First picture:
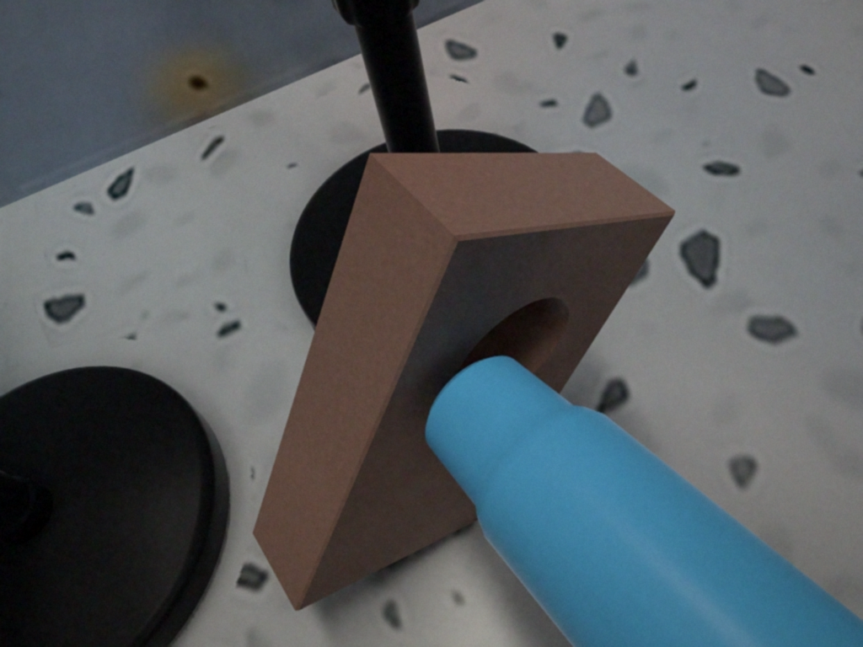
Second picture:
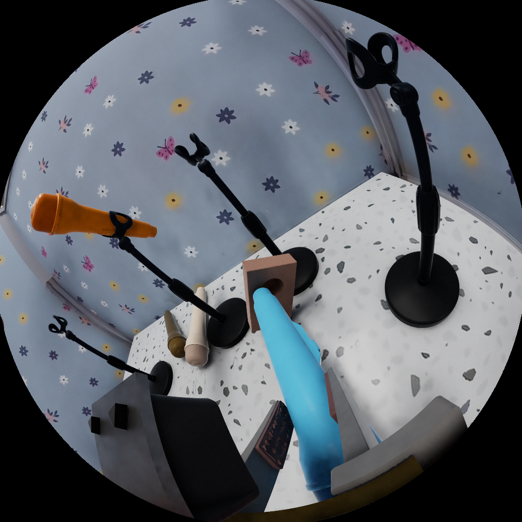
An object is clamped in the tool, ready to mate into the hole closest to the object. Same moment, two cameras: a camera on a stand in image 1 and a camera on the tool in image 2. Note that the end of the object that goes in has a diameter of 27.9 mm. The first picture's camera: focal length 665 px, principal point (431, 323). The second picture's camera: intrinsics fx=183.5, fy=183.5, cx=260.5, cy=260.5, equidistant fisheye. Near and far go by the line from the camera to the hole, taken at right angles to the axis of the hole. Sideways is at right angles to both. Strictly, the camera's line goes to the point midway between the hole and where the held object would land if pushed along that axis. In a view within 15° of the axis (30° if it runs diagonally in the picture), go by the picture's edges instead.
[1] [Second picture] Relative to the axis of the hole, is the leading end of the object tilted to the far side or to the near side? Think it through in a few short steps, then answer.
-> If it were straight, the object would be seen about 43° from end-on
It's seen about 35° from end-on
Its tail end leans 43 - 35 = 8° to the near side, so its leading end points to the far side
=> Far side

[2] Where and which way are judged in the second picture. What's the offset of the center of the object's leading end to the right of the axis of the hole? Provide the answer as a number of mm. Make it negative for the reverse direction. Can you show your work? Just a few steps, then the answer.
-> Leading end at (261, 295), hole at (272, 288)
Gap along the axis ≈ 6.0 mm
Pushed straight in, it lands at (260, 292)
Its miss has a component of 12.5 px left
Scale that way ≈ 0.78 px/mm
Offset = 12.5 / 0.78 = 16.0 mm
=> -16.0
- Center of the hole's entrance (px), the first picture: (511, 356)
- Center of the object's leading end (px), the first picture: (470, 401)
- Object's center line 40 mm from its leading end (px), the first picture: (631, 561)
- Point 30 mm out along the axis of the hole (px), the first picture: (614, 464)
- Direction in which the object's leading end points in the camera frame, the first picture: [-0.58, -0.54, 0.61]
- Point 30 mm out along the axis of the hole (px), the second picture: (281, 303)
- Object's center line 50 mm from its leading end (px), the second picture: (273, 319)
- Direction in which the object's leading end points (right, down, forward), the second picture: [-0.24, -0.35, 0.90]
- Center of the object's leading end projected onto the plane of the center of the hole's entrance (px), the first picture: (451, 379)

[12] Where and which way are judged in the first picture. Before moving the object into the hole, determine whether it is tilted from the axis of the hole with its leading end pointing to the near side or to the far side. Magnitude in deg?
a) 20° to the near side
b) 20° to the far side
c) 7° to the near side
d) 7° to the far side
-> d

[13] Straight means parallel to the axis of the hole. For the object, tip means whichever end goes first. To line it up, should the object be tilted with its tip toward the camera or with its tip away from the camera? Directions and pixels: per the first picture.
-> Tilt it 7° with its tip toward the camera.
